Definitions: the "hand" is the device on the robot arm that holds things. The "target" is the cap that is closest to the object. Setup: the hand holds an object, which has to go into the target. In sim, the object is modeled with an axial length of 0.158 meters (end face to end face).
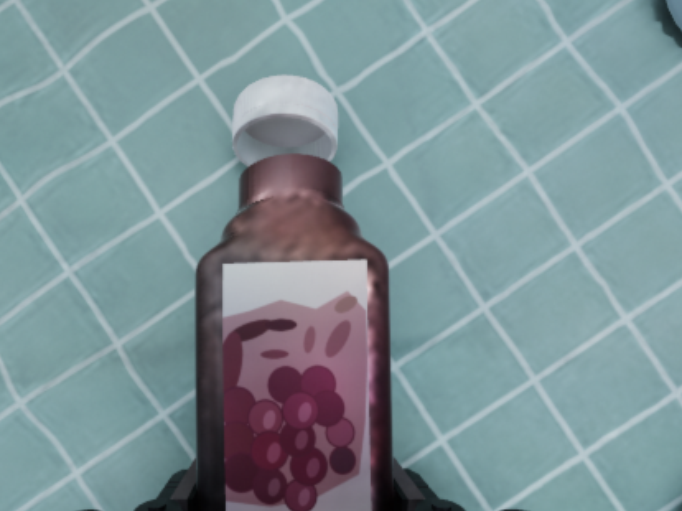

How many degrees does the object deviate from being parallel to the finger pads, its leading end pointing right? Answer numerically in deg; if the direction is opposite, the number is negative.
0
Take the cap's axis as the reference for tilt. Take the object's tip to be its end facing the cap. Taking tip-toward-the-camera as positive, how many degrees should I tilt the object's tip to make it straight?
2 degrees
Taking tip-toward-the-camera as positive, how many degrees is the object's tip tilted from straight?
-2 degrees
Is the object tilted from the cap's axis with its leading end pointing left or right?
left
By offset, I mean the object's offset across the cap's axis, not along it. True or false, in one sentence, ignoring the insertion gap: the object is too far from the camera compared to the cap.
False, it is not too far from the camera.
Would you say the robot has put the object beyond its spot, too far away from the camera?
No
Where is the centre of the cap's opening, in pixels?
[284, 149]
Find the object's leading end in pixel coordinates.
[290, 185]
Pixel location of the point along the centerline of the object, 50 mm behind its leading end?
[292, 327]
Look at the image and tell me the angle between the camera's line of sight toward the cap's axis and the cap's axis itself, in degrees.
59°
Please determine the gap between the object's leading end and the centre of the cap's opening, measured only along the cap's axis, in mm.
22 mm
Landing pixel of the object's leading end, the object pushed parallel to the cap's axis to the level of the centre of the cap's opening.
[292, 121]
